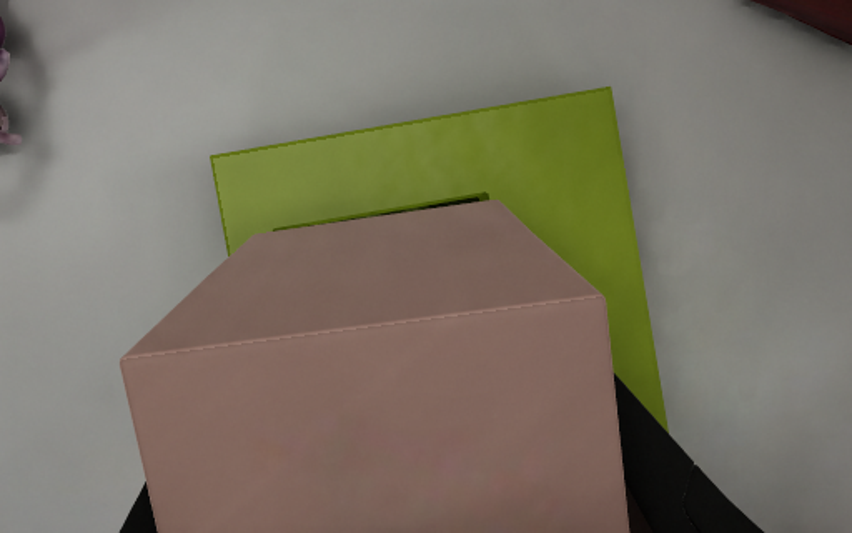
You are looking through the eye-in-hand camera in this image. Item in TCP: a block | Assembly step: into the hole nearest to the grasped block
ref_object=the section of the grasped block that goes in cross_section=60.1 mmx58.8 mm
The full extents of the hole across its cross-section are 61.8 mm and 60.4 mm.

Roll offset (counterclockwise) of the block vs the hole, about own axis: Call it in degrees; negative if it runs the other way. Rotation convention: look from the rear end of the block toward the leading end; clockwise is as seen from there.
-2

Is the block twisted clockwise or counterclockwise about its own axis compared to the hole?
clockwise

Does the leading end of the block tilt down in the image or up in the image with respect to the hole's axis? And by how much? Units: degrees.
up, 9 degrees

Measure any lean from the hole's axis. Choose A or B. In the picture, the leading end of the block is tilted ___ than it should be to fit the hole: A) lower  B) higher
B

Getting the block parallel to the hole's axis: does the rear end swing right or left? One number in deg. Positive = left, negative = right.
+1

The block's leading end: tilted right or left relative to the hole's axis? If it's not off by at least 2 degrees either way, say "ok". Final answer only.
ok

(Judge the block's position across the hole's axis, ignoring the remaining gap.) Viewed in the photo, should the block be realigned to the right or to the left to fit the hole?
Right

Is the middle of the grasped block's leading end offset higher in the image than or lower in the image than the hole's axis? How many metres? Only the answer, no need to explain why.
lower, 0.002 m

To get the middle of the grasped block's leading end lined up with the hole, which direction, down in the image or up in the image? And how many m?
up, 0.002 m

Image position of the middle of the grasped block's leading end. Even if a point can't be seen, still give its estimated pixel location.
(394, 333)

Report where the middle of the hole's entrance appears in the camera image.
(399, 315)

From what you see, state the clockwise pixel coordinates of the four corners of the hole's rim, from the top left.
(272, 228), (489, 190), (525, 401), (310, 440)

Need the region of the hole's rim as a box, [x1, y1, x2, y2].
[272, 190, 525, 440]

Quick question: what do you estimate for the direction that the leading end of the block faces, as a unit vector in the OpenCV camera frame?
[-0.04, -0.18, 0.98]

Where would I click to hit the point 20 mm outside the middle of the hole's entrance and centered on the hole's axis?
(399, 322)

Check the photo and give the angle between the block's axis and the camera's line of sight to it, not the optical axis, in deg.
15 degrees

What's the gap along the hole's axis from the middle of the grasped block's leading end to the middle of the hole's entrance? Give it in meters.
Hard to tell when looking along the axis: probably 0.021 to 0.046 m. A look from the side would help.

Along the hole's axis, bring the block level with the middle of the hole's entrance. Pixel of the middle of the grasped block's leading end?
(395, 321)

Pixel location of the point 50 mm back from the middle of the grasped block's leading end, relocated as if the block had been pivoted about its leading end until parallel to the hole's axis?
(391, 362)
